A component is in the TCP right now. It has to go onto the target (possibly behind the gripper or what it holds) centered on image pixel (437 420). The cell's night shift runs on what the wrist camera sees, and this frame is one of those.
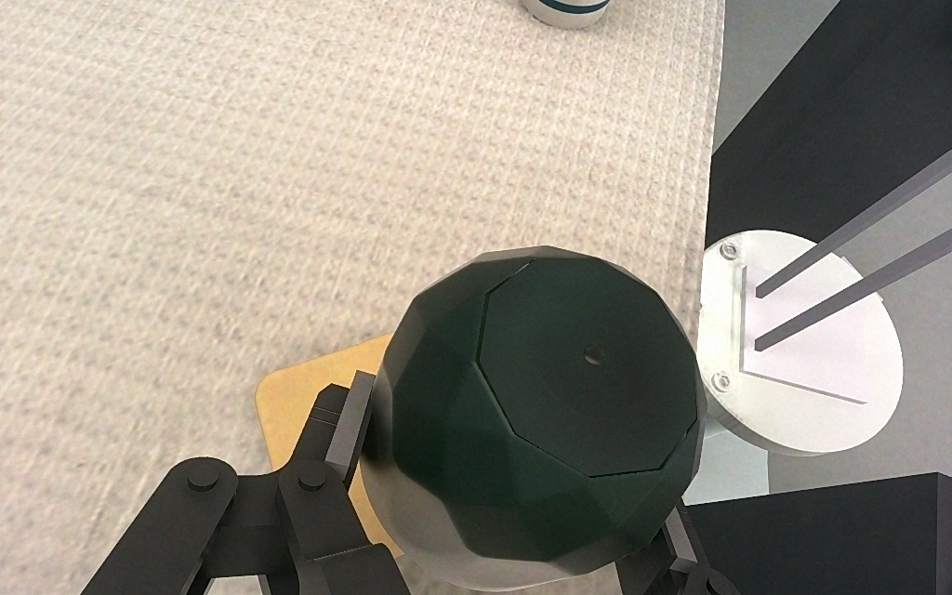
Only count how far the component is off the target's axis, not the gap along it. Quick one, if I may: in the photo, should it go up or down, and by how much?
Up, 13.6 mm

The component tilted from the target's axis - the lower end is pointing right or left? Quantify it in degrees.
Left, 8°

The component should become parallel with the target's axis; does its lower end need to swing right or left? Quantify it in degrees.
Right, 8°

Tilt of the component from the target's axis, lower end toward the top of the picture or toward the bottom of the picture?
Down

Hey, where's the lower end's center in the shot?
[492, 443]

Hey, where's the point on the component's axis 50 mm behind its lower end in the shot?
[559, 383]

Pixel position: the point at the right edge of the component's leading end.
[612, 450]

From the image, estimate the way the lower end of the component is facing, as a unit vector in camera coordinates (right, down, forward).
[-0.26, 0.47, 0.84]

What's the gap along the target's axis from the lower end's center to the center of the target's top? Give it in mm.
Unclear from nearly end-on: probably 20 to 41 mm. A side view would settle it.

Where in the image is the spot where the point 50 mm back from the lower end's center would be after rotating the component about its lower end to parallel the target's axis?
[530, 404]

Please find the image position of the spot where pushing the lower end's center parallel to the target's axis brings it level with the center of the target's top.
[475, 460]
